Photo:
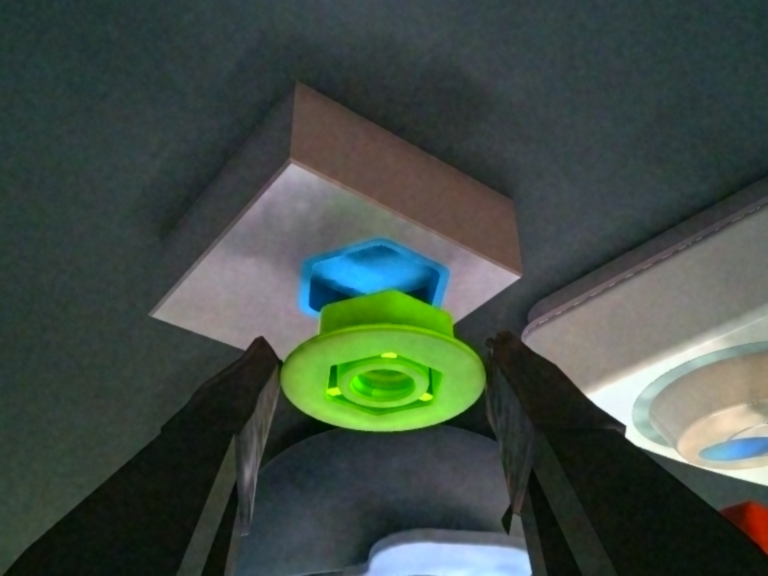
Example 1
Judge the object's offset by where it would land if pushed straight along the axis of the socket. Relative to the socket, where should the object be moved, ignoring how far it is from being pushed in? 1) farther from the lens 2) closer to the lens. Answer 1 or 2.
1

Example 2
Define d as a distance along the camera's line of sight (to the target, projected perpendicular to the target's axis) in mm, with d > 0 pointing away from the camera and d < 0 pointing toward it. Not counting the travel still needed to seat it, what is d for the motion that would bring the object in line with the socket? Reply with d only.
2.7

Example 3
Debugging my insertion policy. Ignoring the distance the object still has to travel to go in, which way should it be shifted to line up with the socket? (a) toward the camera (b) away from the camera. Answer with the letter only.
b

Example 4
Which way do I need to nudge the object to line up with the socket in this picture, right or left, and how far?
Left, 1.9 mm

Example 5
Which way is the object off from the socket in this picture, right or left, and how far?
Right, 1.9 mm
